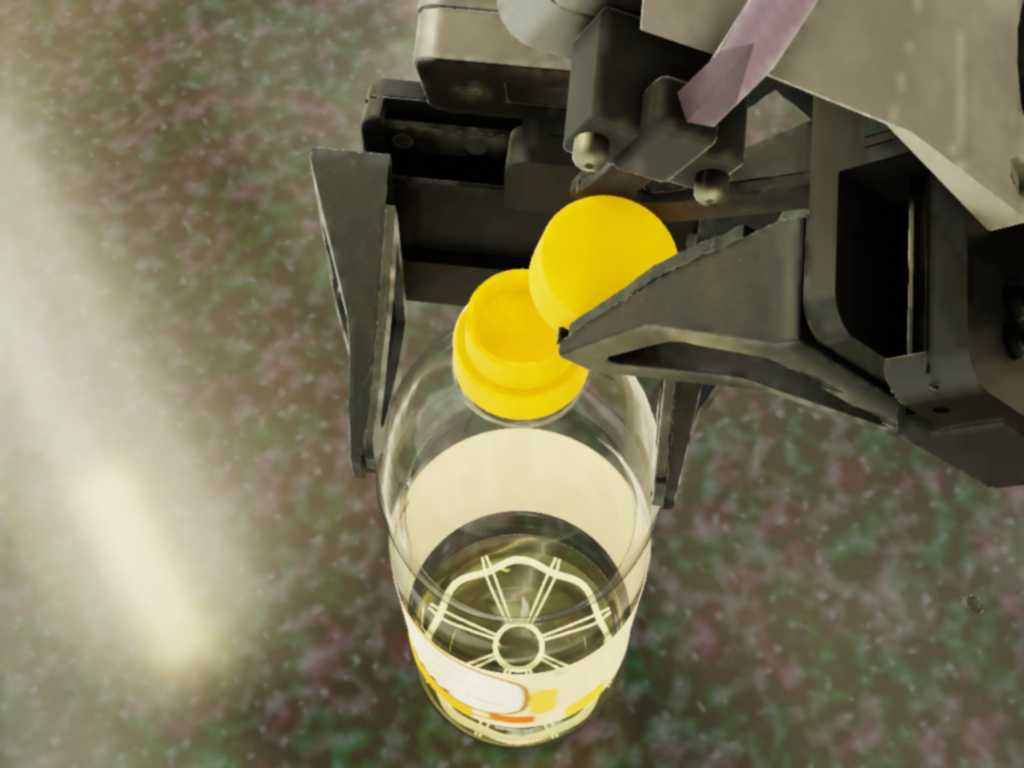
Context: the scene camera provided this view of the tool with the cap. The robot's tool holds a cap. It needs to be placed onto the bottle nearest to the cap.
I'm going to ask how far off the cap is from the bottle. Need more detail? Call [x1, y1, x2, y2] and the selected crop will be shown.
[410, 150, 840, 580]
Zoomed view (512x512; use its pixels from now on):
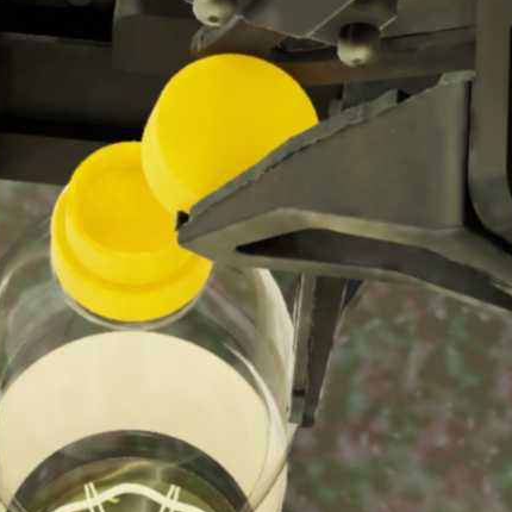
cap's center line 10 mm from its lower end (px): (235, 135)
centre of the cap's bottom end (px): (223, 157)

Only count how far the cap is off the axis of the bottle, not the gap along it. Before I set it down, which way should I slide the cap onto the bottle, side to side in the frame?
Left
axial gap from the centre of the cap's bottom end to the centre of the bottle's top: 21 mm
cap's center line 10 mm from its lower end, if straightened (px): (226, 128)
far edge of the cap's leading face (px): (227, 81)

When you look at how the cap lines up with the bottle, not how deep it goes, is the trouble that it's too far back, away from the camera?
No

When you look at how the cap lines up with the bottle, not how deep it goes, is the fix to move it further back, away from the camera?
Yes
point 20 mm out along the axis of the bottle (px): (133, 144)
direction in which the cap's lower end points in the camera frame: [-0.16, 0.31, 0.94]
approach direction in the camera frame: [0.01, 0.43, 0.90]

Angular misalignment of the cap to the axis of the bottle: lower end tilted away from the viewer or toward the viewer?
away
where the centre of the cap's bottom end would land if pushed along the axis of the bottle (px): (218, 213)
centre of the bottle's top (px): (133, 198)
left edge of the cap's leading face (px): (140, 148)
